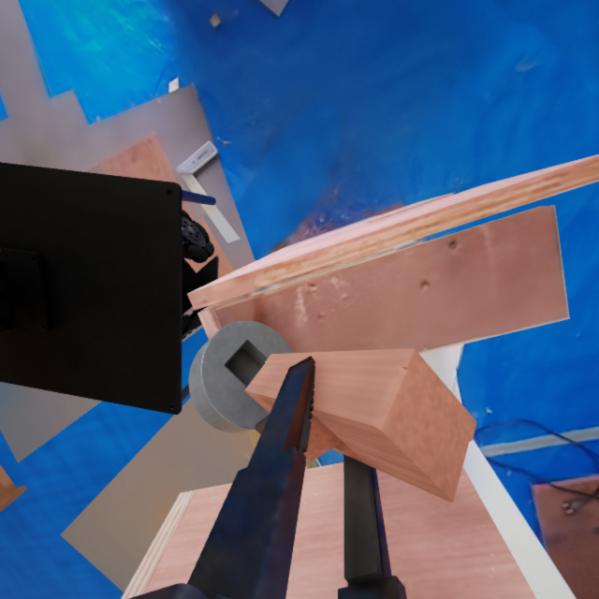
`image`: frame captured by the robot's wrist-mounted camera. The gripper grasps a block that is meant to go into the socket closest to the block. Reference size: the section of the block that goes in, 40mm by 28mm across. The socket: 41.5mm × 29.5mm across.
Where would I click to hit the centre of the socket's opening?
[255, 370]
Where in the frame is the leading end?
[279, 390]
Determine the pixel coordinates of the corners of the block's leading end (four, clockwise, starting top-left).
[271, 353], [311, 391], [288, 429], [243, 389]
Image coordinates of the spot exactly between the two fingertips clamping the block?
[331, 406]
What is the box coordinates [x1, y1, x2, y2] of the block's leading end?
[243, 353, 311, 429]
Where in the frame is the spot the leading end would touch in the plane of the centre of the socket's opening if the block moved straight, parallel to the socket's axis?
[254, 401]
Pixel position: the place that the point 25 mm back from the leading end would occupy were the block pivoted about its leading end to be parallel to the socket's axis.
[301, 381]
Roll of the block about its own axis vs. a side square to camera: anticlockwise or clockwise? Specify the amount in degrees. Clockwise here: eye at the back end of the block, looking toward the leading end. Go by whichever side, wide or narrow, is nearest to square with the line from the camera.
26° clockwise
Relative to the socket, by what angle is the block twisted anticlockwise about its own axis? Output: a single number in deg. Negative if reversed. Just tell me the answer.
+4
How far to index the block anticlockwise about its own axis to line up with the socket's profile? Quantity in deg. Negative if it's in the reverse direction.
-4
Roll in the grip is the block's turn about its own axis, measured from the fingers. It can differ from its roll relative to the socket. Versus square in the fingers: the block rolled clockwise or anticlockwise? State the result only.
Anticlockwise
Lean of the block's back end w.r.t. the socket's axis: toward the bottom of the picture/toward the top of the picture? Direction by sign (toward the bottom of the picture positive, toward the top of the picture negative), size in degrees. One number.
+13
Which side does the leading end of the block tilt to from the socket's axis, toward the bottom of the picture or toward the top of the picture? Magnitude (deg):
13° up
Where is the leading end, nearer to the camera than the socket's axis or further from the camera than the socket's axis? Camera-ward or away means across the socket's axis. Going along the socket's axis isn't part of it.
Nearer
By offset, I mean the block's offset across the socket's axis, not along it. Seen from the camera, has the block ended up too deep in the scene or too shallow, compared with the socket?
Too shallow
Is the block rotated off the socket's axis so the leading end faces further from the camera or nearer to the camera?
Further
